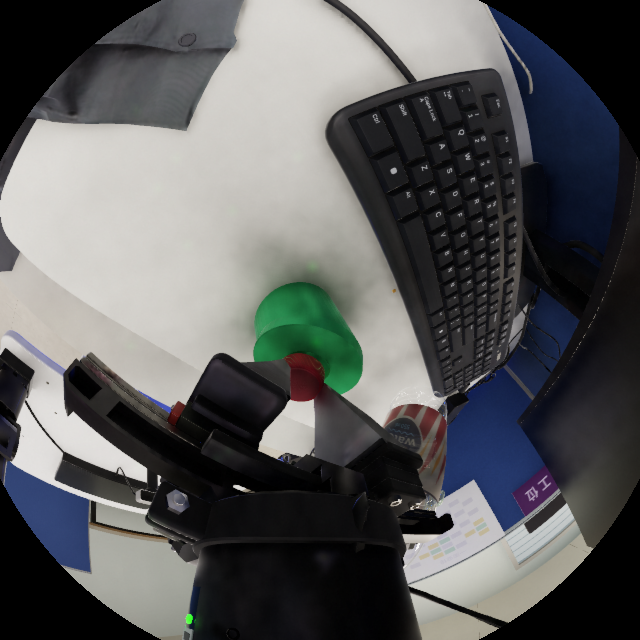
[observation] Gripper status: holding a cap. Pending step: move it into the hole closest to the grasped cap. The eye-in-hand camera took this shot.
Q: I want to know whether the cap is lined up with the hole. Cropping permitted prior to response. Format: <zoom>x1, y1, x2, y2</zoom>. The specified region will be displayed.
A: <zoom>250, 320, 350, 420</zoom>
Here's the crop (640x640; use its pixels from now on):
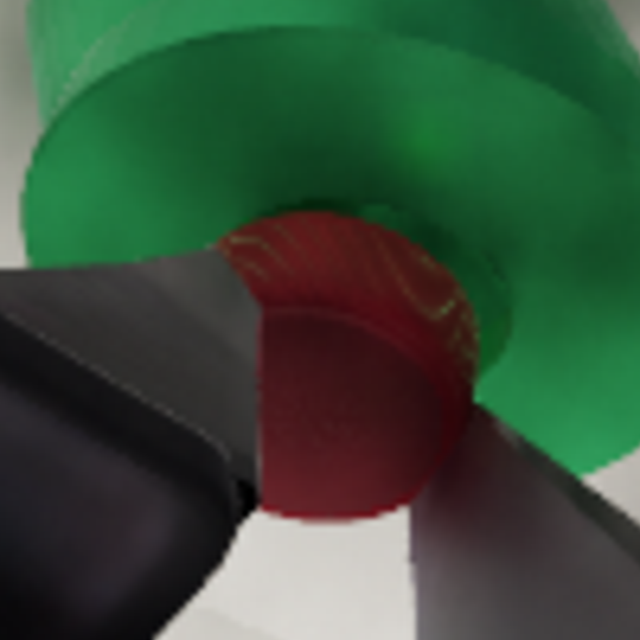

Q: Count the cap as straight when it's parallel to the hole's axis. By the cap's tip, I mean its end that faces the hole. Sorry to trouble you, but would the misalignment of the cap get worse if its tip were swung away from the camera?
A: Yes

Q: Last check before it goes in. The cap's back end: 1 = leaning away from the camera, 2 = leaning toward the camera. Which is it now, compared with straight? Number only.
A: 2

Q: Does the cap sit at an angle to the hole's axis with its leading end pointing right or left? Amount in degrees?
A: Left, 2°

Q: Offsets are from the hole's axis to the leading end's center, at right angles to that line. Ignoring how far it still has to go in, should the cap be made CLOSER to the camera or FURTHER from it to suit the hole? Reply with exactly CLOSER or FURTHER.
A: FURTHER

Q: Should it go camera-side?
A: No.

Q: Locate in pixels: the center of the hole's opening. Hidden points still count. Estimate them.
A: (360, 306)

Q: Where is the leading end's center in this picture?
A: (325, 339)

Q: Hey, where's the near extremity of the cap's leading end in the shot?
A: (353, 216)

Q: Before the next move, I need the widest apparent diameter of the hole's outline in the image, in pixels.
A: 306 px

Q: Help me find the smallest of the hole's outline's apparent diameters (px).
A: 192 px

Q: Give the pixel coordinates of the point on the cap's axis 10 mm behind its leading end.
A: (313, 405)

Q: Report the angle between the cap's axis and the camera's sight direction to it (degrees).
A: 40°

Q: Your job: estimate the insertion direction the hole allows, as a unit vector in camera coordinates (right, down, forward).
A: [0.14, -0.62, 0.77]

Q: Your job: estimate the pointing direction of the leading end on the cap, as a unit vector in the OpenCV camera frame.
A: [0.06, -0.45, 0.89]

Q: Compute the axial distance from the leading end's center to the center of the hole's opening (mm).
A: 12.6 mm

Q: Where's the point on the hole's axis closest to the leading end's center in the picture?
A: (338, 397)

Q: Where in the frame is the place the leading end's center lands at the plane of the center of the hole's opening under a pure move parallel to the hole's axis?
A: (348, 247)

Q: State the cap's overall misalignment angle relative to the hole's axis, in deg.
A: 13°

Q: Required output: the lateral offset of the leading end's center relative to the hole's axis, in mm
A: 9.5 mm
